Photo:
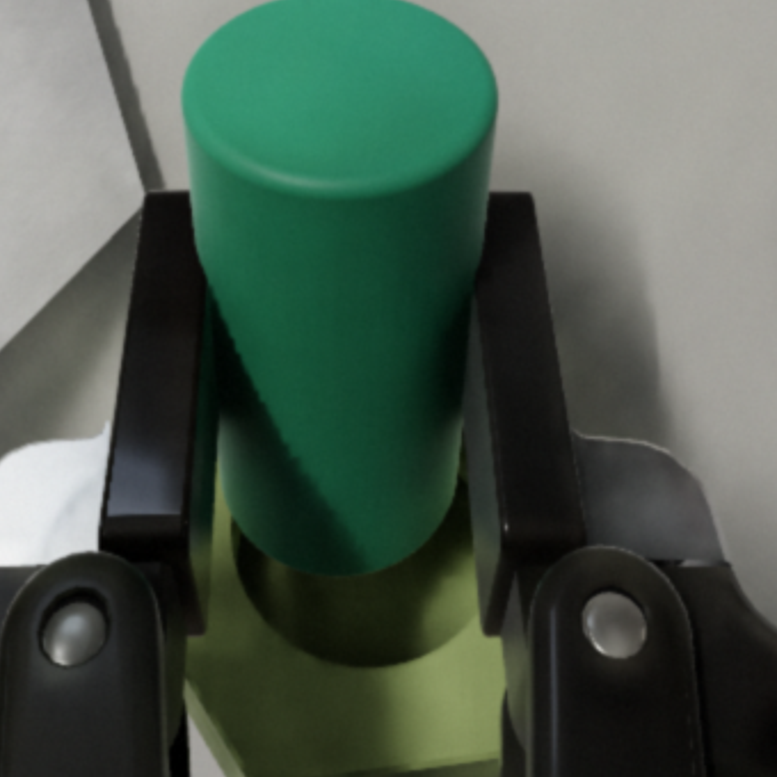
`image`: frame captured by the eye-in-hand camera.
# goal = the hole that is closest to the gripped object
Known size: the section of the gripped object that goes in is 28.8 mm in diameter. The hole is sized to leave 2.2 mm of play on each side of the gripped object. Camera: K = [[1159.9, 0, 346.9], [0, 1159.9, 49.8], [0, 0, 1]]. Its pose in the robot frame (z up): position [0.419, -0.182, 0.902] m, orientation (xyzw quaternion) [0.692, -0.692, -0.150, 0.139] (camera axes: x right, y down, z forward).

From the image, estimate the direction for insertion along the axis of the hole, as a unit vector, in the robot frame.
[-0.93, 0.00, -0.37]

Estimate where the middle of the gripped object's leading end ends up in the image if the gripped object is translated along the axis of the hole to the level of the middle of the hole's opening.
[339, 484]

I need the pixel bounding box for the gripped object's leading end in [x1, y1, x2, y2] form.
[221, 369, 456, 581]

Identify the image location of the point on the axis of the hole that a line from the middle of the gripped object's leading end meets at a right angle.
[366, 503]

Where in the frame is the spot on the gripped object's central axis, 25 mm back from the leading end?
[339, 336]

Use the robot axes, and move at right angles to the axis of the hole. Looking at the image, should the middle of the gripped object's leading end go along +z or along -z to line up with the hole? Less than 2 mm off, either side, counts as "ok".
+z

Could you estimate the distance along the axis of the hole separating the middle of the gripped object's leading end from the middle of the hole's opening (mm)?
5

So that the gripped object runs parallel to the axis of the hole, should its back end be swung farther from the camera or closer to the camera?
closer

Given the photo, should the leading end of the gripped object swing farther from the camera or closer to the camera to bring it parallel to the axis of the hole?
farther

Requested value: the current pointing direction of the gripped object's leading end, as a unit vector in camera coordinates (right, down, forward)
[-0.01, 0.79, 0.61]

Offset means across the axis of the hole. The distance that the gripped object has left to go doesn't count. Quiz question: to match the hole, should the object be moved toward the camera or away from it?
Toward it

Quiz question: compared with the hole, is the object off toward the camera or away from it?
Away from it

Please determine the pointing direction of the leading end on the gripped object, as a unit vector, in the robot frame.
[-0.97, 0.01, -0.24]

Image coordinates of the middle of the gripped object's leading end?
[338, 467]

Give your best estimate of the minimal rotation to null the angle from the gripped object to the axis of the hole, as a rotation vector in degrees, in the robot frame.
[0, -7, 1]

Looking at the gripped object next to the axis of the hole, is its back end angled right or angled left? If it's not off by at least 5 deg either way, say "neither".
neither

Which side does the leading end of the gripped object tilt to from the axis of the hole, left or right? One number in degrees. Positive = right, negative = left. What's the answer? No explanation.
-0.9

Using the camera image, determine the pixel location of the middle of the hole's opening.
[366, 520]
